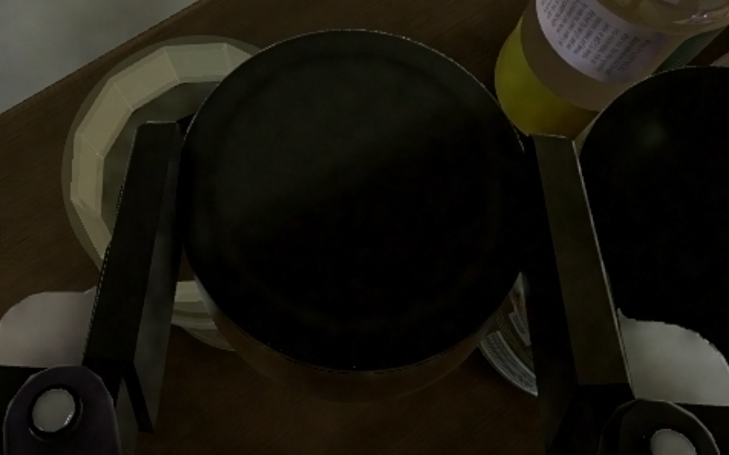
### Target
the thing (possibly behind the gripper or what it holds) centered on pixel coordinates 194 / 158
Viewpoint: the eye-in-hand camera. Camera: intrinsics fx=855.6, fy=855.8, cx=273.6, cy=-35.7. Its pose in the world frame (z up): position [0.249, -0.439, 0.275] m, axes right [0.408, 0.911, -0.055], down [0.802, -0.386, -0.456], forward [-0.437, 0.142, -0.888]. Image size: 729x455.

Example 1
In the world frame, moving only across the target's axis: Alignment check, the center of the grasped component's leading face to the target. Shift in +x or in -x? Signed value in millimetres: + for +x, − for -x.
-25.0
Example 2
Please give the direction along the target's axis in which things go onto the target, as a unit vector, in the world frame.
[0.00, 0.00, -1.00]
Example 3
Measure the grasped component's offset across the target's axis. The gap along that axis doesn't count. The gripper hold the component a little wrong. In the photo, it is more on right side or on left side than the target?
Right side
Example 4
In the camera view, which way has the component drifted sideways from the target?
To the right
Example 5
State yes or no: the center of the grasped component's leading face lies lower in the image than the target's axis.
Yes
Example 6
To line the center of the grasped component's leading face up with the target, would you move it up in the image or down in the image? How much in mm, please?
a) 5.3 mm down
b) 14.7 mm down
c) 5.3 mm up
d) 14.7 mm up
d
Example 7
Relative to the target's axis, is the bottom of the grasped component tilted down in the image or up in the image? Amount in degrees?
Down, 10 deg
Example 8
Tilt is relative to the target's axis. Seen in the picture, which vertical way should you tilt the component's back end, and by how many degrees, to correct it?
Down, 10°
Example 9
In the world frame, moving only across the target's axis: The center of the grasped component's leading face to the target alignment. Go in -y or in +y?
-y
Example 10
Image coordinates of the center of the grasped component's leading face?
(348, 229)
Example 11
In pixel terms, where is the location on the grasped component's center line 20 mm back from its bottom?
(351, 181)
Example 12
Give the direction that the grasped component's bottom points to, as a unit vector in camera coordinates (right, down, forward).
[0.04, 0.61, 0.79]
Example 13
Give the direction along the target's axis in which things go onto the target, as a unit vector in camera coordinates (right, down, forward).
[0.06, 0.46, 0.89]
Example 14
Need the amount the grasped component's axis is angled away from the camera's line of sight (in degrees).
20 deg
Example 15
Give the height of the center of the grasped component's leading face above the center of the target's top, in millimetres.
8.3 mm
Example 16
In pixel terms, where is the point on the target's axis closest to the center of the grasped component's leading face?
(187, 147)
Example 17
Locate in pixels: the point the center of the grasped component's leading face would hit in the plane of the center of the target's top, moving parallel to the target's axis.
(347, 237)
